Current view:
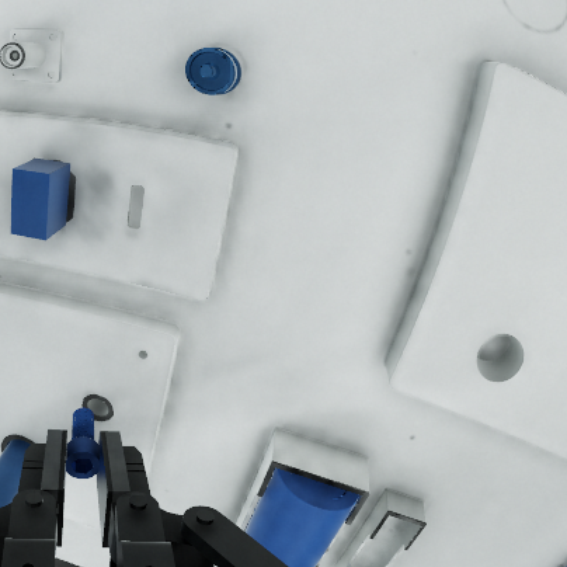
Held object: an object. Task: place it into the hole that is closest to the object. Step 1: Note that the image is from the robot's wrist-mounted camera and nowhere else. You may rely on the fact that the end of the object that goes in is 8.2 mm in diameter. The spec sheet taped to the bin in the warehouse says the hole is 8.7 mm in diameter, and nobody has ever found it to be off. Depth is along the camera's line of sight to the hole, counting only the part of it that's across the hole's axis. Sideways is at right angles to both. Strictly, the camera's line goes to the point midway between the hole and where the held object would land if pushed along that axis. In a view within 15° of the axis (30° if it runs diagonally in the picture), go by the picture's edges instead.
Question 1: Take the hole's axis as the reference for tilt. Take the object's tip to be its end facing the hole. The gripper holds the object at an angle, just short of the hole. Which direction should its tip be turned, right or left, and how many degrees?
Right, 17.8 degrees

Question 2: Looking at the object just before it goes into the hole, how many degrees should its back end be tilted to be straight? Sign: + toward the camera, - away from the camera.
-8.6°

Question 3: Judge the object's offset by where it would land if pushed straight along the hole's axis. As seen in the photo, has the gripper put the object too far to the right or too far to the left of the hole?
It has put it too far to the left.

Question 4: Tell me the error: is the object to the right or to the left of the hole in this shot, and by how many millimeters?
To the left, 3.3 millimeters
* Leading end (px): (83, 415)
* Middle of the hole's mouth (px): (97, 408)
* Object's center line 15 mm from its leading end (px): (82, 440)
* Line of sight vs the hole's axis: 40.6°
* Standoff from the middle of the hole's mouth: 5.6 mm
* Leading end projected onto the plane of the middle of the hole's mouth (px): (88, 406)
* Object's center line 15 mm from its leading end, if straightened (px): (68, 439)
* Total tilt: 19.7°
